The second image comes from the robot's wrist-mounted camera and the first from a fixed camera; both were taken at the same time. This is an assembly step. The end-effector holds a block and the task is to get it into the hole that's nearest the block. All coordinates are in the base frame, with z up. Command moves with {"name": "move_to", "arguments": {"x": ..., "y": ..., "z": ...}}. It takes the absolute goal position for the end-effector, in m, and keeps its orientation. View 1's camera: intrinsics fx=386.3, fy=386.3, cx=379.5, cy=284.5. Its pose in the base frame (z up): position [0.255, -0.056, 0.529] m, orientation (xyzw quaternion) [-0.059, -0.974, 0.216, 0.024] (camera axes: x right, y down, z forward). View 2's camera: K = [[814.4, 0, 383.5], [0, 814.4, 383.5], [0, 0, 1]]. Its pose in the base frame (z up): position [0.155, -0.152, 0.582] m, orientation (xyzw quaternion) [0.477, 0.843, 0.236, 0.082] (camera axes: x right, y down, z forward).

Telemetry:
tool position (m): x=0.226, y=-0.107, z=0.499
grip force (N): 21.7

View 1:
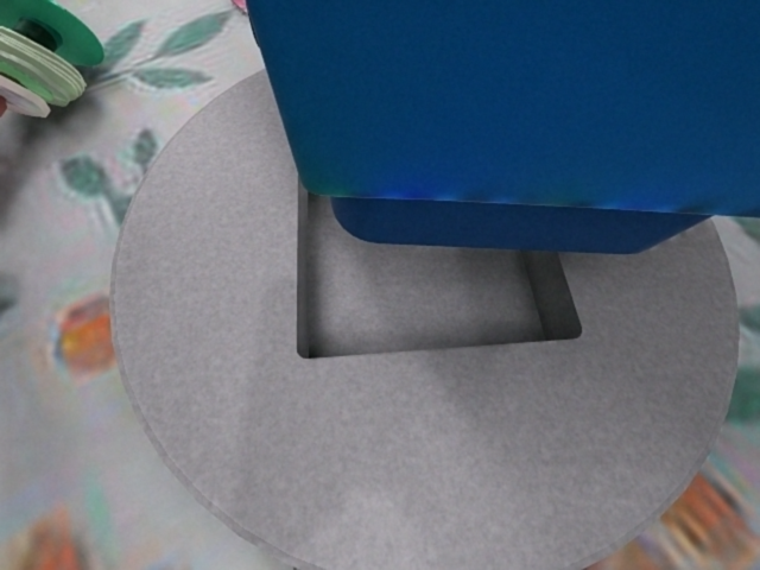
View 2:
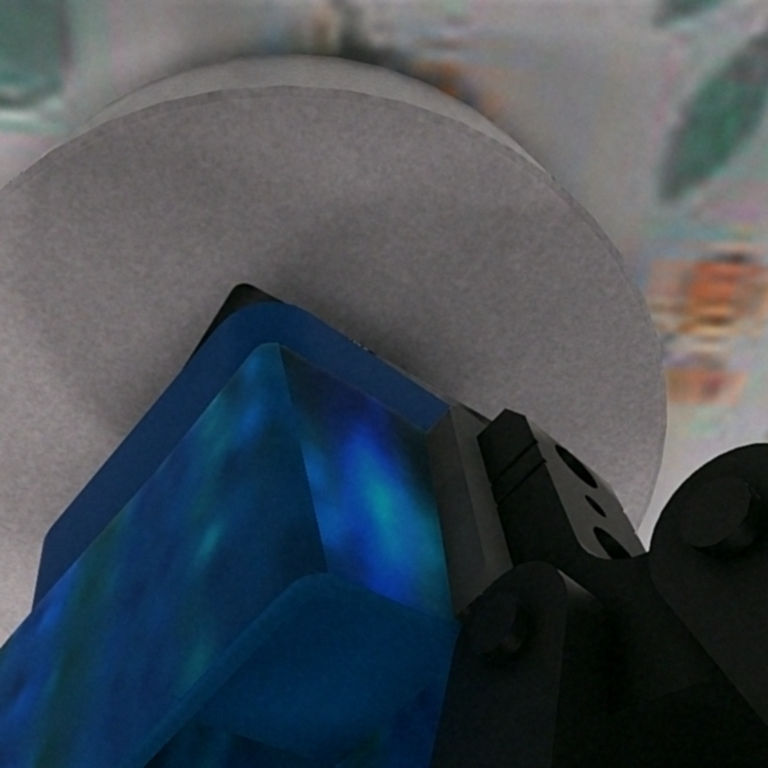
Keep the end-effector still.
{"name": "move_to", "arguments": {"x": 0.226, "y": -0.107, "z": 0.499}}
